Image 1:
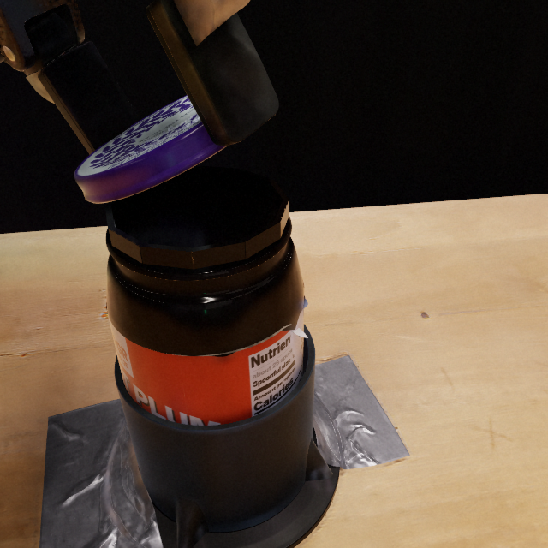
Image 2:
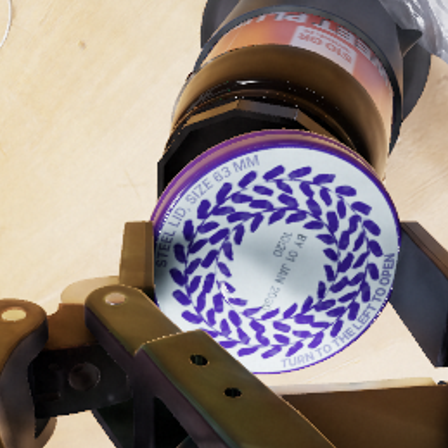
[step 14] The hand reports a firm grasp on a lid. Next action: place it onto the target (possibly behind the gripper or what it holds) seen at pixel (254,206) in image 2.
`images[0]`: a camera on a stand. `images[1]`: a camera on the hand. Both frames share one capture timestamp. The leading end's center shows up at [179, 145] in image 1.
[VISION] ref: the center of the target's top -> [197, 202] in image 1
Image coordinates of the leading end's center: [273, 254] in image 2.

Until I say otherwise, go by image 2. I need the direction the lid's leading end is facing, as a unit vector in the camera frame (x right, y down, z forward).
[0.02, -0.35, 0.94]

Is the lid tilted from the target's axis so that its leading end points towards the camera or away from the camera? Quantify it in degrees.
17 degrees away

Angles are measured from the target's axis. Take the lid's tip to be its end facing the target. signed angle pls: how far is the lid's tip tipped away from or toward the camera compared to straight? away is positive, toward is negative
+17°

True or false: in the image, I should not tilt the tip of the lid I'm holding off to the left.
True

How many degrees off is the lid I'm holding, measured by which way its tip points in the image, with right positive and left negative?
-17°

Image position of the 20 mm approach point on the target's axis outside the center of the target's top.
[237, 249]

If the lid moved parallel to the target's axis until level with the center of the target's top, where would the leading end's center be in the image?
[285, 219]

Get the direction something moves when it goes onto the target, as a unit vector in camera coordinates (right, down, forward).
[0.37, -0.52, 0.77]

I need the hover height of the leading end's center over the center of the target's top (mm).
16.5

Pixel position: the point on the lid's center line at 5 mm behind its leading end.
[277, 263]

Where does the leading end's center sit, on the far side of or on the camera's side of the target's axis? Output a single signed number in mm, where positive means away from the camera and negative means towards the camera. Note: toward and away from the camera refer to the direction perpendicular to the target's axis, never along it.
0.5

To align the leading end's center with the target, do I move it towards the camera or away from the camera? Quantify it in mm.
0.5 mm towards

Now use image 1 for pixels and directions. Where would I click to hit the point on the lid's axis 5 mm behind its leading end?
[171, 131]

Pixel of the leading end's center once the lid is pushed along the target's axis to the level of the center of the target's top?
[184, 192]
